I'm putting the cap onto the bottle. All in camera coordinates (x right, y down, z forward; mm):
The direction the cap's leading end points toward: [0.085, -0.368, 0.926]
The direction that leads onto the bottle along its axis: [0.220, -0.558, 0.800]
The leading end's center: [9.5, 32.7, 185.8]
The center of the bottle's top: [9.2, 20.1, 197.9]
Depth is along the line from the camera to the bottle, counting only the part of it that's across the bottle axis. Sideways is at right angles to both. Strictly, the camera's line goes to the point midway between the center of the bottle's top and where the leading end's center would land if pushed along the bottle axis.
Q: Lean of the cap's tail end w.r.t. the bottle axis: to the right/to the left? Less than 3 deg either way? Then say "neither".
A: Right
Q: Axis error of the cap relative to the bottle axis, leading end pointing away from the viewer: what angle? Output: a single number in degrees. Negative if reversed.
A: 14.4
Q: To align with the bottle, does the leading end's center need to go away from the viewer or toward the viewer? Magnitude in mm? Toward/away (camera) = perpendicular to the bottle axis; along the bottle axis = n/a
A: 2.7 mm toward
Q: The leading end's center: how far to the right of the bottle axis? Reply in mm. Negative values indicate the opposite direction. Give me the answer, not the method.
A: 4.5
